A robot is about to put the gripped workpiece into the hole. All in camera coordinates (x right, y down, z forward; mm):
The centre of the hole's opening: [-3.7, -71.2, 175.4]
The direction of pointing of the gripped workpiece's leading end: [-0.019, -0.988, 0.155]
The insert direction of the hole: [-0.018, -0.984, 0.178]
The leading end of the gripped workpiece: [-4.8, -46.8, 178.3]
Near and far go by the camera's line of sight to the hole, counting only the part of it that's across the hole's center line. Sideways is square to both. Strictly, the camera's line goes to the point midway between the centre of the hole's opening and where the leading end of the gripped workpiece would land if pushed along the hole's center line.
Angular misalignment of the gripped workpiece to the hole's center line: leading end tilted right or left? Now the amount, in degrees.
0 deg

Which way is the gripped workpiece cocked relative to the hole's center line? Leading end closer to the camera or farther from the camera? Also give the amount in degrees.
1 deg closer

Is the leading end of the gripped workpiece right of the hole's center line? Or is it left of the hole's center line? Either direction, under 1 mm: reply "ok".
Left

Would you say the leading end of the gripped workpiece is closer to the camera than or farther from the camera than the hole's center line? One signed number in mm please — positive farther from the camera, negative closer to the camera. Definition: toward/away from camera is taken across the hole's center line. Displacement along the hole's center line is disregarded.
7.3
